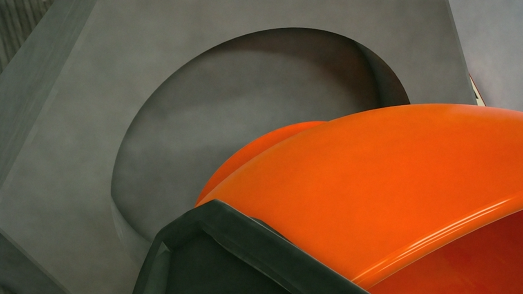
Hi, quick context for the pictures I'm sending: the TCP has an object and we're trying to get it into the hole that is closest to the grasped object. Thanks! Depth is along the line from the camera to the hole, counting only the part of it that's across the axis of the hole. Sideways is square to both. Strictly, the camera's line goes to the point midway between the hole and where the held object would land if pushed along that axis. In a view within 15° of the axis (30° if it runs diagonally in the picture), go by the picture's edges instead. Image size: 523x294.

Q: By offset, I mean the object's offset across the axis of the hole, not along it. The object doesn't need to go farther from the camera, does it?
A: Yes, it does.

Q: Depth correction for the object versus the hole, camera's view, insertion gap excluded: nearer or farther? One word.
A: farther

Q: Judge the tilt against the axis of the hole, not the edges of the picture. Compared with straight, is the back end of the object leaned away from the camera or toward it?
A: Away from the camera
